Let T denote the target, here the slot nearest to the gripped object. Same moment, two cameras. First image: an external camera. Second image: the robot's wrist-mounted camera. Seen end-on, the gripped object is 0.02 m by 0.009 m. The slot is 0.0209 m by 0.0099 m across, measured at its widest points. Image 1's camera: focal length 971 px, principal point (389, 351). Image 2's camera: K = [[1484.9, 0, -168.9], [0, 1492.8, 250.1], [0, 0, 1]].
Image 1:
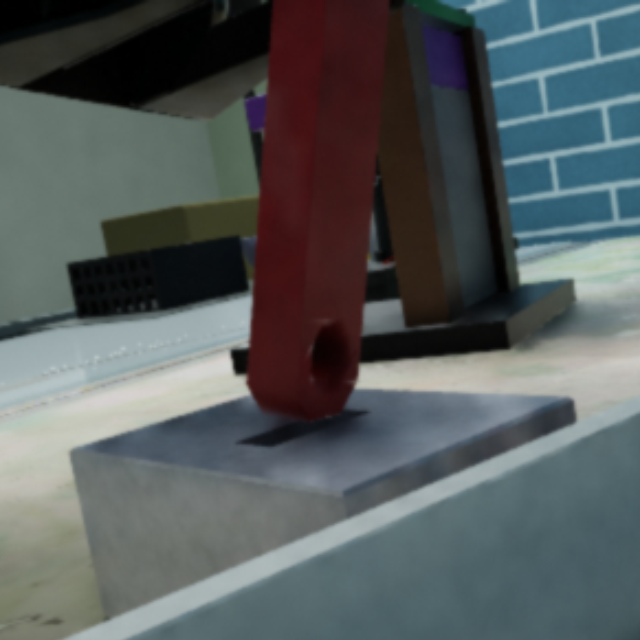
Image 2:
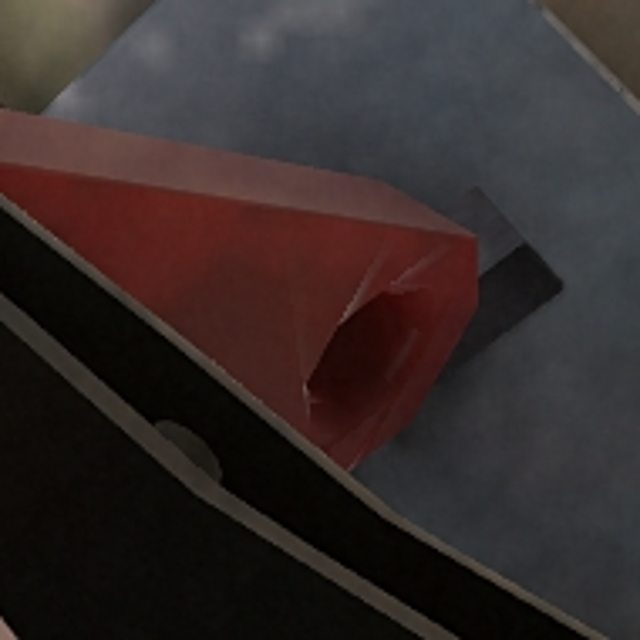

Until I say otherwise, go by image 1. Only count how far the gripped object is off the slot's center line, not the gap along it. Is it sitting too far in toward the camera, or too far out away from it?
Too far out away from it

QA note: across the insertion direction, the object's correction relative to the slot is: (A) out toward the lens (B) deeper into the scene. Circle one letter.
A

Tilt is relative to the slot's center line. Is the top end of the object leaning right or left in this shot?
Right.
